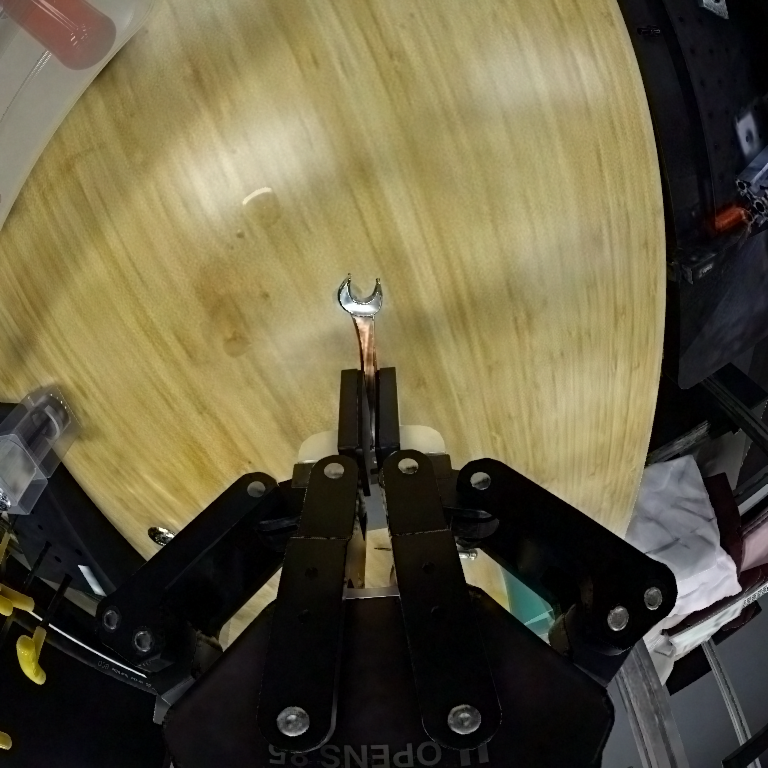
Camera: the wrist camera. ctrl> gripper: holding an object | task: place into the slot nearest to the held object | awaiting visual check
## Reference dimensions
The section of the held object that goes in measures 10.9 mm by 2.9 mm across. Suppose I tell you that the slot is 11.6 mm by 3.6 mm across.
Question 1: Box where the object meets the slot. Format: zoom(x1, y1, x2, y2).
zoom(350, 400, 450, 500)
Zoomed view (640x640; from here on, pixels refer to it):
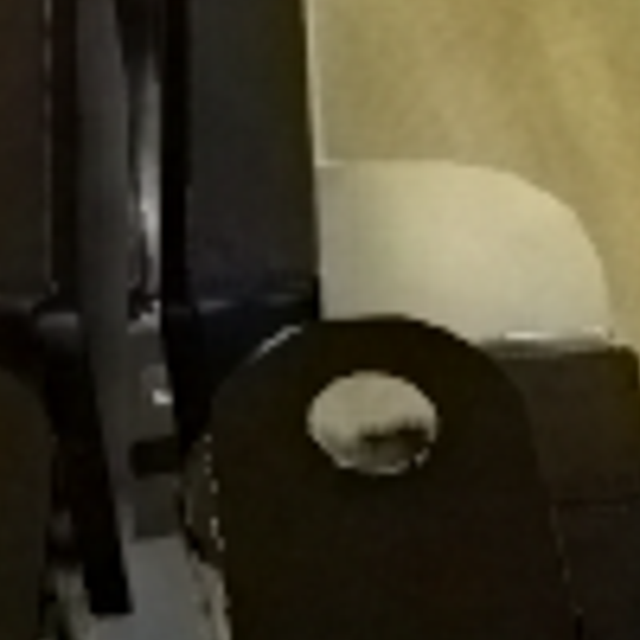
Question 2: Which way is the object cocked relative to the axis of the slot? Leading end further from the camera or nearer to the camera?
Further
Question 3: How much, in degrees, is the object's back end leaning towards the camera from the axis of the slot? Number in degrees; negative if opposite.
11
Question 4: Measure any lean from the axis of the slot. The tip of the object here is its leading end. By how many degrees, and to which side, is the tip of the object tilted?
2° to the left
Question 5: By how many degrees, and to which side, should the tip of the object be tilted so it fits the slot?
2° to the right
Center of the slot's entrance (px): [211, 446]
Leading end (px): [202, 395]
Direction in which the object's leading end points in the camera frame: [0.07, 0.71, 0.70]
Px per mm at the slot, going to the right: 14.4
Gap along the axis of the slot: 5.0 mm
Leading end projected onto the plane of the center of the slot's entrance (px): [212, 445]
